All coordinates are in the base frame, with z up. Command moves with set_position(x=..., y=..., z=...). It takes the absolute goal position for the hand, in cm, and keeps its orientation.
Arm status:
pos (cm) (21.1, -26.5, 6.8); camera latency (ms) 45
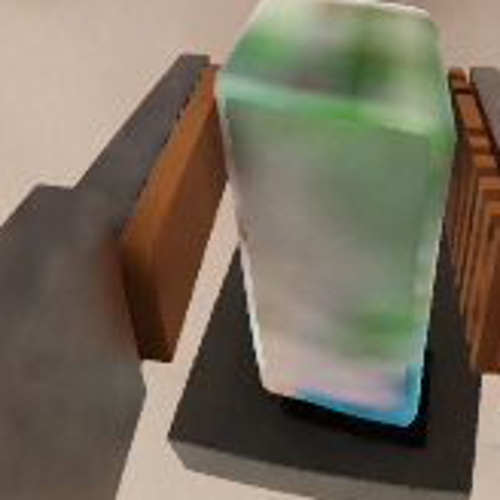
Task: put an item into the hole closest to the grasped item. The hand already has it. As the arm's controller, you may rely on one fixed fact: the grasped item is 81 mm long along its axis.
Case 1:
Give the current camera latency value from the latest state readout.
45 ms
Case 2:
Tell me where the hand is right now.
(21.1, -26.5, 6.8)
